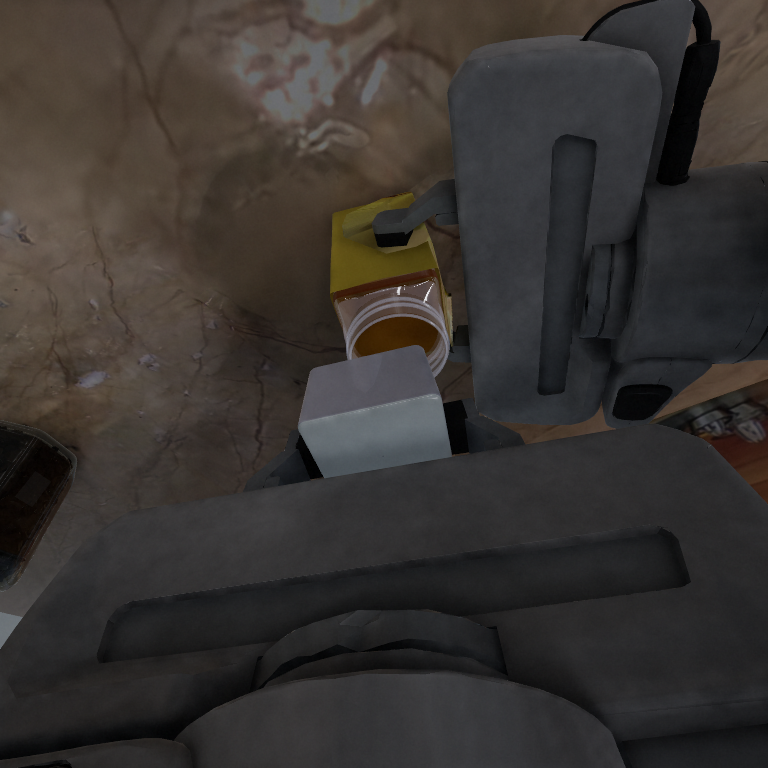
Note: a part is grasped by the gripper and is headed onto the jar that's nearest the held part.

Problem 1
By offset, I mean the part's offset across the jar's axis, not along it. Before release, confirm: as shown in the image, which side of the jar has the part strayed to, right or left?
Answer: Left
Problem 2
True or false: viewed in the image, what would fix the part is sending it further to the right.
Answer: True
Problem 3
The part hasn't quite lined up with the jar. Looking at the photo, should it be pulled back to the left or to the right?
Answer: It should be pulled back to the right.
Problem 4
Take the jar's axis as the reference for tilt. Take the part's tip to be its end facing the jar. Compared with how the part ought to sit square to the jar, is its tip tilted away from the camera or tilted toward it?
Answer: Away from the camera
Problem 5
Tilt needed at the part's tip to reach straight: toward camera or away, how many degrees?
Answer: Toward, 3°
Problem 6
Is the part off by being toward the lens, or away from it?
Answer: Away from the lens, 11 mm.
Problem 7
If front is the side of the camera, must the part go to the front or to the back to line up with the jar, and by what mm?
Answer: To the front, 11 mm.
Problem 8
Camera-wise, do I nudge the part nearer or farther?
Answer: nearer
